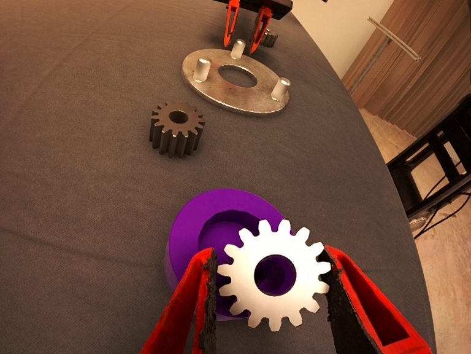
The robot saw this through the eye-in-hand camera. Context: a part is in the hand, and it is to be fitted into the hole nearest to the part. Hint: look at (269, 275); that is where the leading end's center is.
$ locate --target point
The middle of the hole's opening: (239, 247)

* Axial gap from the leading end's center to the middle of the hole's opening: 10.5 mm
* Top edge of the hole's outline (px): (239, 210)
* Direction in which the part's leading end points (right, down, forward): [0.05, 0.40, 0.91]
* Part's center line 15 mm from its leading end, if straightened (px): (285, 267)
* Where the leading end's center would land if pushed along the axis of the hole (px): (259, 280)
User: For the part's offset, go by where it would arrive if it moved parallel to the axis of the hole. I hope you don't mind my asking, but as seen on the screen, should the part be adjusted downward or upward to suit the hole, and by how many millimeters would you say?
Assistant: Upward, 16.9 mm
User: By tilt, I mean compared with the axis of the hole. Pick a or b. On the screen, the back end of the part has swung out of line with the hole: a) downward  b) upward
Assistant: a
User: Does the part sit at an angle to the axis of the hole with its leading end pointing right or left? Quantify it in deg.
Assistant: 21.0 deg right
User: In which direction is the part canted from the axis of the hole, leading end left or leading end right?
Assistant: Right
